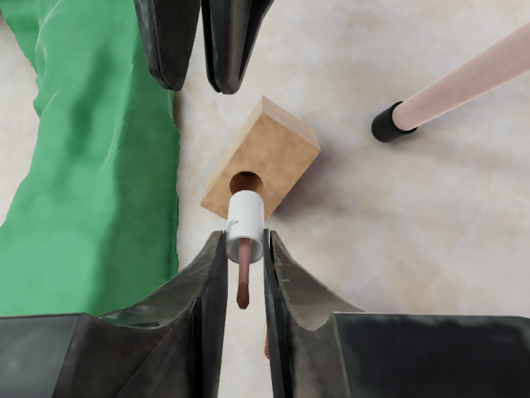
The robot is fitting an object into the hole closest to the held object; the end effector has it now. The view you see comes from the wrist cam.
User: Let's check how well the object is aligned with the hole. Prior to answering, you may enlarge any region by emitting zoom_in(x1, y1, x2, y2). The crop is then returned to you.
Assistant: zoom_in(170, 120, 360, 310)
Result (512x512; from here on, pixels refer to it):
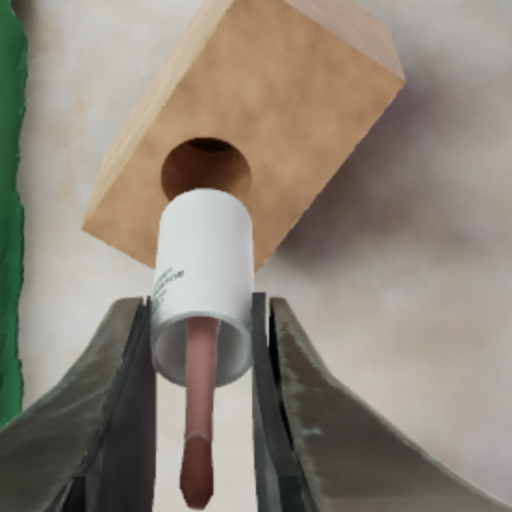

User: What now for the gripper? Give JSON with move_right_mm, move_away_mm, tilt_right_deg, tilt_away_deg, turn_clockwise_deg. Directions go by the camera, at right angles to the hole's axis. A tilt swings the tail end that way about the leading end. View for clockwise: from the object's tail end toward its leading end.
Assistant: {"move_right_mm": -0.8, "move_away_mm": 3.6, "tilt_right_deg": -2, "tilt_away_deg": -6, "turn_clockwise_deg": 0}
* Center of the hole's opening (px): [206, 178]
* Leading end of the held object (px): [206, 224]
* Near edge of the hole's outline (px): [210, 137]
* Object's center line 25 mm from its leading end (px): [202, 323]
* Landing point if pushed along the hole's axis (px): [211, 162]
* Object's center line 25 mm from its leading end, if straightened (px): [198, 309]
